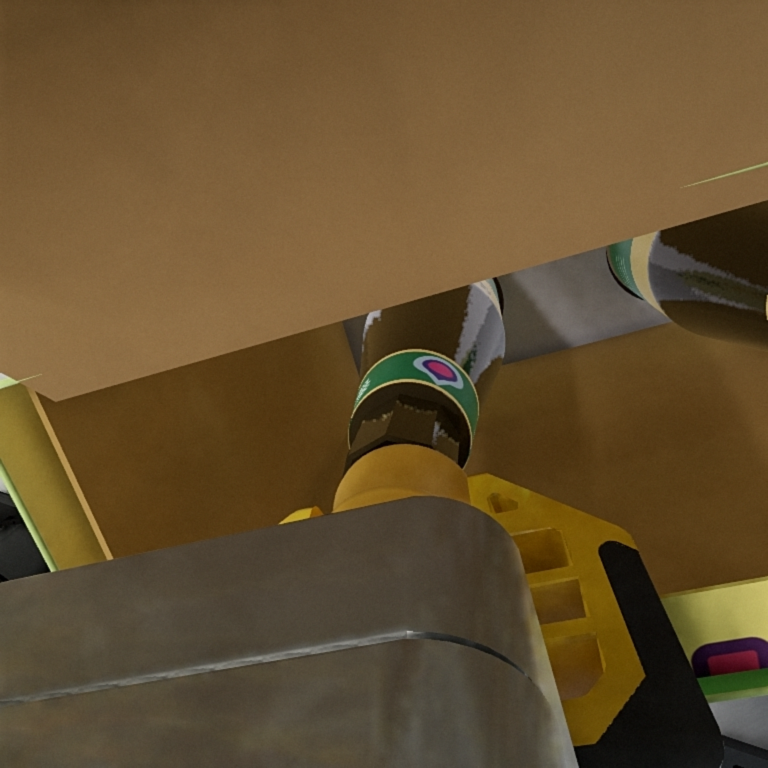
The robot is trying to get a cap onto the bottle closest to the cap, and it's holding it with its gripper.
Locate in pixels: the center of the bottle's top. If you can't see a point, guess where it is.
(396, 490)
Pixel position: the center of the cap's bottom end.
(407, 510)
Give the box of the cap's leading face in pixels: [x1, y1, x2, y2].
[335, 443, 479, 573]
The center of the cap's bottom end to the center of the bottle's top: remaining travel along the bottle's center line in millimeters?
2.3 mm
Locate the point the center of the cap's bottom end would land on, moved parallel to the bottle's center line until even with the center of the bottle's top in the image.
(407, 506)
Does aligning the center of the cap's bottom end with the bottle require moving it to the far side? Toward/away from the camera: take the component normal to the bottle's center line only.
No
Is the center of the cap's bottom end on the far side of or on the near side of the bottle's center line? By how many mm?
3.2 mm to the far side
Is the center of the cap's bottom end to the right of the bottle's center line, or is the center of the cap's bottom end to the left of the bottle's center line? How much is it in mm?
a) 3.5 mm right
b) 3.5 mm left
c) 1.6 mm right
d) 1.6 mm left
a
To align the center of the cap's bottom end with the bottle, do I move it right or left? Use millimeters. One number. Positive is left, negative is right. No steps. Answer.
3.5
